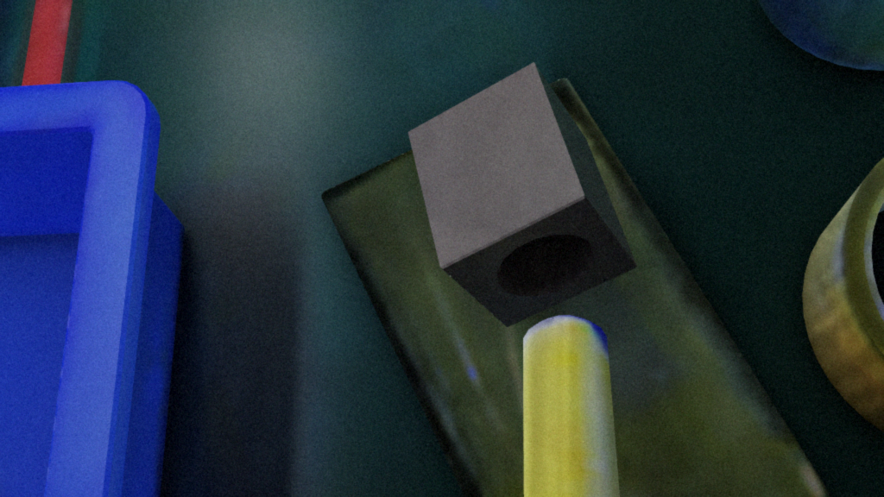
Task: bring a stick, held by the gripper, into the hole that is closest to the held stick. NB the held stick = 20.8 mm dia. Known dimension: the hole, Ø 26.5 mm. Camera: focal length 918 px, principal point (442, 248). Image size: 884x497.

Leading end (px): (564, 333)
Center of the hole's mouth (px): (546, 266)
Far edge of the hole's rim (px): (554, 292)
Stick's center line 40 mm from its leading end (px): (570, 475)
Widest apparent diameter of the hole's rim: 103 px
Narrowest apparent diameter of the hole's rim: 56 px
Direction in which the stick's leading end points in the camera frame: [0.06, -0.74, 0.67]
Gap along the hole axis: 18.5 mm
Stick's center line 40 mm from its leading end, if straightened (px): (611, 479)
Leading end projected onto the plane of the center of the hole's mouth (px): (545, 275)
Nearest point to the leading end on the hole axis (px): (565, 325)
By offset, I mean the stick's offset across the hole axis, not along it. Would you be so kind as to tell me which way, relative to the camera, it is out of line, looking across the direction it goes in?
Away from the camera
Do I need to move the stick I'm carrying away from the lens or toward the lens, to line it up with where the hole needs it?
I need to move it toward the lens.
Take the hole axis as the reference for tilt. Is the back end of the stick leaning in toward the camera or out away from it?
toward
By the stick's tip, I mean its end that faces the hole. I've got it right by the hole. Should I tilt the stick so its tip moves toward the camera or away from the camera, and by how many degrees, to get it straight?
Tip toward the camera, 8.5°
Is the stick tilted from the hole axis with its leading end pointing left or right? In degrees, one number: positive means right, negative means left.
+12.3
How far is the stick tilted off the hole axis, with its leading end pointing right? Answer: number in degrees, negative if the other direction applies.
+12.3
